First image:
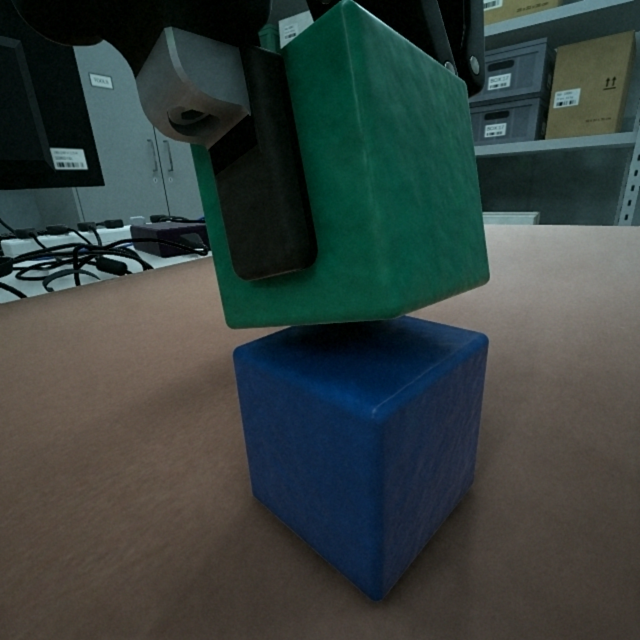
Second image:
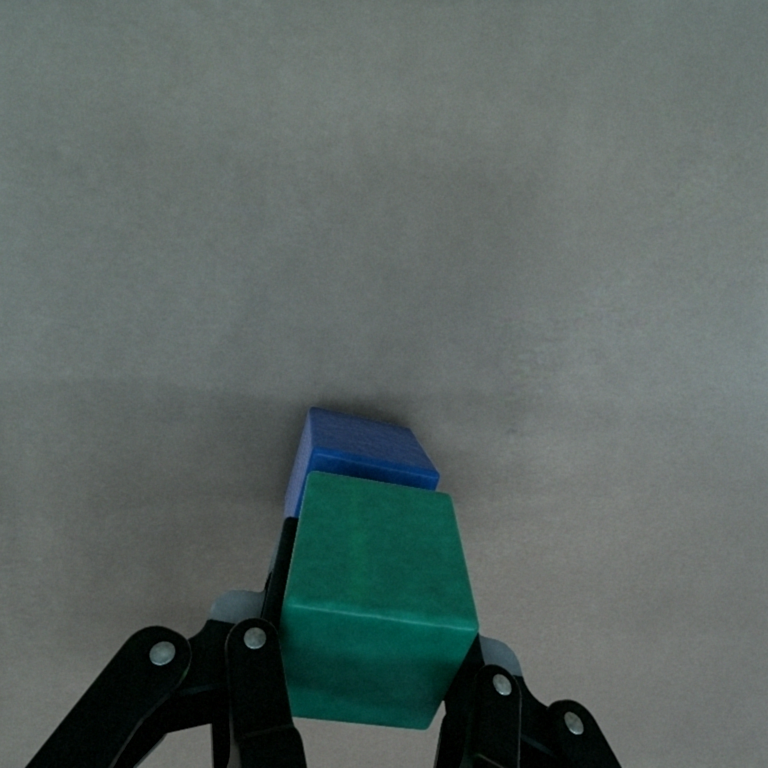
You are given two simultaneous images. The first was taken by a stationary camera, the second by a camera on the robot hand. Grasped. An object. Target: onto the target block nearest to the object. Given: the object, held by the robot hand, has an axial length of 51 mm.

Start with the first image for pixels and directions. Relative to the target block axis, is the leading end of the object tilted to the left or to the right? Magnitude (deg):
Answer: right, 8°

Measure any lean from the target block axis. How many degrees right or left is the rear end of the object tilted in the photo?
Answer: 8° left.

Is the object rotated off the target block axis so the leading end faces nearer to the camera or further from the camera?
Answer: nearer

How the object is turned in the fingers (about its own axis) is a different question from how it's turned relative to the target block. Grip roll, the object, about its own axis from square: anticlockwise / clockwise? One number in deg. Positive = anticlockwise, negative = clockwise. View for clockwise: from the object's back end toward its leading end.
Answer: 6

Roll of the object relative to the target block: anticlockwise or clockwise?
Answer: anticlockwise

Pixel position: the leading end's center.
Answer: (360, 307)

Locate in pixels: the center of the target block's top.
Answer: (360, 339)

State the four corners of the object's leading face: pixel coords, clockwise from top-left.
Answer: (224, 331), (343, 301), (492, 284), (397, 320)

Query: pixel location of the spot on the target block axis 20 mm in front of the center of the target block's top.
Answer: (359, 264)

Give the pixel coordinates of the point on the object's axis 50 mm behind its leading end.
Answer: (327, 103)

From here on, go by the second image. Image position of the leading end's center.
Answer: (366, 532)

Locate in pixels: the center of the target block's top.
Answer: (362, 520)

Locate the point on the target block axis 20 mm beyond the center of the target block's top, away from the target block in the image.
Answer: (370, 551)

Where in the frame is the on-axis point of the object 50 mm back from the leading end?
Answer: (364, 673)

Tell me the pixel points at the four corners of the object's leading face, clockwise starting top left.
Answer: (309, 467), (452, 491), (415, 587), (289, 569)

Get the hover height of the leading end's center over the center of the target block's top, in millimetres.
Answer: 9.1 mm

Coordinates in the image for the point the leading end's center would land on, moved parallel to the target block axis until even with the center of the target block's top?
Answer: (363, 518)

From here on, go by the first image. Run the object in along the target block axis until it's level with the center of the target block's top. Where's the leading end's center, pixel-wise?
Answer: (361, 340)
